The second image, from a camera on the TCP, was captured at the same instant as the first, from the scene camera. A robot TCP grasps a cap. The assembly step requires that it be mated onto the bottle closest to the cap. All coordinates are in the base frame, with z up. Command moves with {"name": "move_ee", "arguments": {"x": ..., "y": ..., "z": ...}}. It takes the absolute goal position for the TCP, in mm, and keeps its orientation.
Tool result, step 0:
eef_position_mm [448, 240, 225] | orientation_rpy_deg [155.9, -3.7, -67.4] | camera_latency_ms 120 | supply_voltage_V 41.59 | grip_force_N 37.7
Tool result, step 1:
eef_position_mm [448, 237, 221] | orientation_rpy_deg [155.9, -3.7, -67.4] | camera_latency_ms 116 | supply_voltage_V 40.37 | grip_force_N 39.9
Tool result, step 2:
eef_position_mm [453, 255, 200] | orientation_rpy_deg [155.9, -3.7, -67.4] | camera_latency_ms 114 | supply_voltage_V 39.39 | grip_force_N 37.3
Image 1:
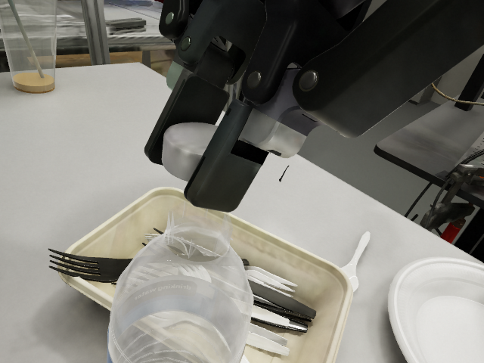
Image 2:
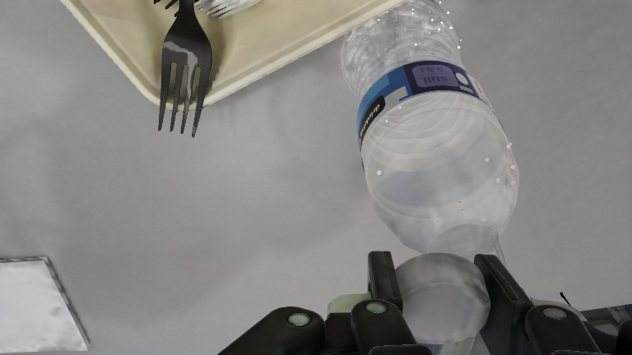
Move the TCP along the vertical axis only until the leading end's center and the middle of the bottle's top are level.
{"name": "move_ee", "arguments": {"x": 453, "y": 255, "z": 188}}

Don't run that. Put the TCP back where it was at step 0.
{"name": "move_ee", "arguments": {"x": 448, "y": 240, "z": 225}}

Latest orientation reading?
[155.9, -3.7, -67.4]
